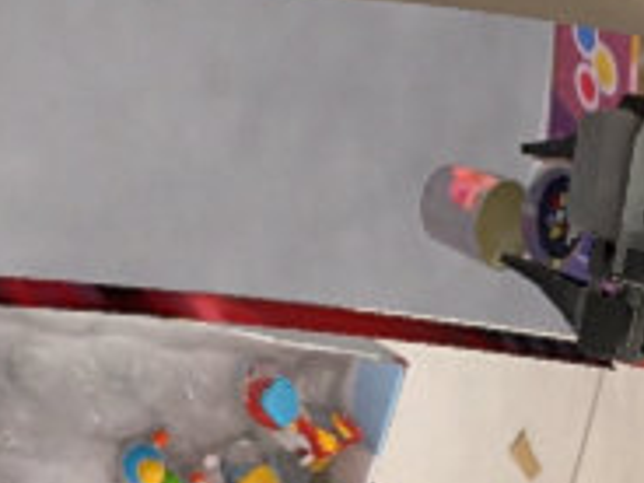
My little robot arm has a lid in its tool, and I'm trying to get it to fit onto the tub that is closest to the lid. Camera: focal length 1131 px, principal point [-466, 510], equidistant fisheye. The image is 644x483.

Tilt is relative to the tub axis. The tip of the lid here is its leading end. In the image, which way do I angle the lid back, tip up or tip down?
Tip up
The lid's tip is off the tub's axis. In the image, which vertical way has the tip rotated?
Down
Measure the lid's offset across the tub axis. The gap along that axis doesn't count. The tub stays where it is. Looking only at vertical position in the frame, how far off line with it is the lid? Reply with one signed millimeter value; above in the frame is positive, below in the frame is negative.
+11.9 mm
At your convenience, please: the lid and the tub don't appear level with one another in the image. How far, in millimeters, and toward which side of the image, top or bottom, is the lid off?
Toward the top, 11.9 mm
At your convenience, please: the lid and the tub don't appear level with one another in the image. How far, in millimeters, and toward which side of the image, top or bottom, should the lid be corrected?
Toward the bottom, 11.9 mm
